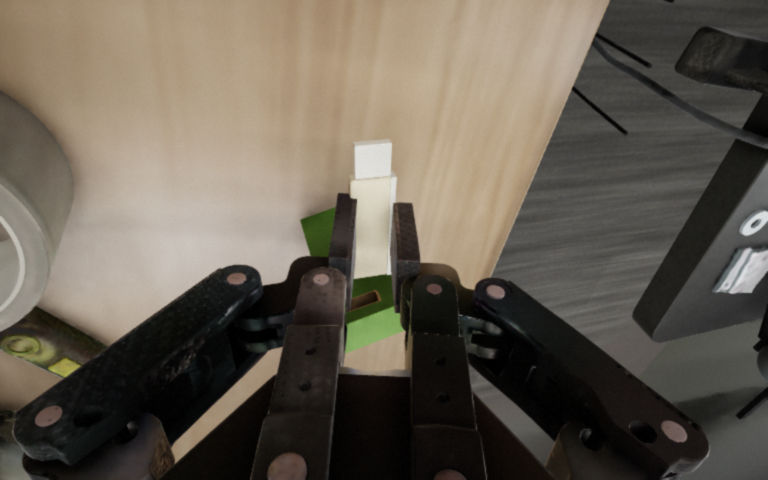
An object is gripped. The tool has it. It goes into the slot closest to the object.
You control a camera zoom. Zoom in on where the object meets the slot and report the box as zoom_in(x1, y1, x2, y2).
zoom_in(250, 100, 480, 330)
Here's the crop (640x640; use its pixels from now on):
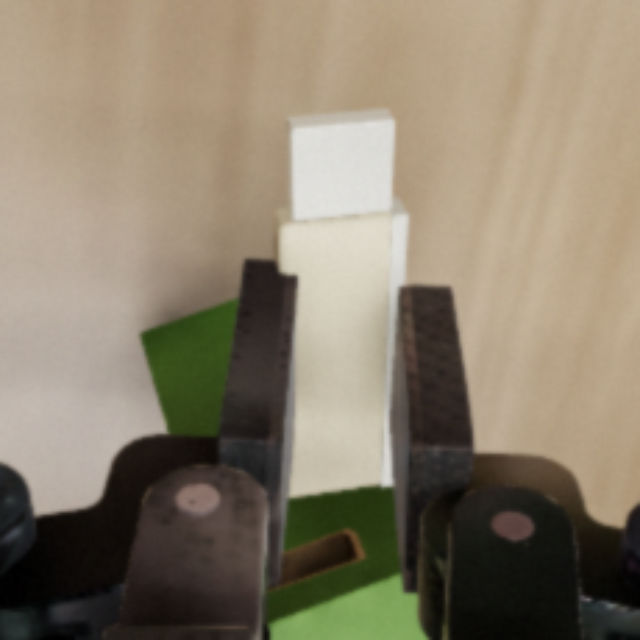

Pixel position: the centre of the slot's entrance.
(302, 563)

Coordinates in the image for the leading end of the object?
(336, 483)

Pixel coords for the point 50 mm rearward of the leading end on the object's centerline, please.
(339, 162)

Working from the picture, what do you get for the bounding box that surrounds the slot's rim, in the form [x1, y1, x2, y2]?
[248, 533, 356, 591]

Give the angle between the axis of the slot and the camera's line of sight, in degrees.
41°

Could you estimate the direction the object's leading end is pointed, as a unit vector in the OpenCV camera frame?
[-0.02, 0.78, 0.62]

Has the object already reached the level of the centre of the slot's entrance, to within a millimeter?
no

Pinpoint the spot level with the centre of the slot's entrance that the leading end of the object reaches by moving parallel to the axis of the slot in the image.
(362, 564)

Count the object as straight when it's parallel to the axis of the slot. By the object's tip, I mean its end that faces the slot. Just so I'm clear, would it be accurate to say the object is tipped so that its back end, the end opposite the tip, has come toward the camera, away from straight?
No

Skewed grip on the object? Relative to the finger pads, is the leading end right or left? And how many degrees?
0°

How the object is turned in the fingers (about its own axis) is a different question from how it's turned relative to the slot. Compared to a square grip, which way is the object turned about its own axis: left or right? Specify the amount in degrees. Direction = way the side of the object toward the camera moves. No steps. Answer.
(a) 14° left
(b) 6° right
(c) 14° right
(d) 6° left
c

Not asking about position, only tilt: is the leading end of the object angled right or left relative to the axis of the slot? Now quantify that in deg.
left, 13°

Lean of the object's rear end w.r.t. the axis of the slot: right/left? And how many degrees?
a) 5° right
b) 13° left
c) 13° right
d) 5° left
c

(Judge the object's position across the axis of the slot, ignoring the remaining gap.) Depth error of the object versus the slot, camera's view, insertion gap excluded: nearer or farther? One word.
nearer
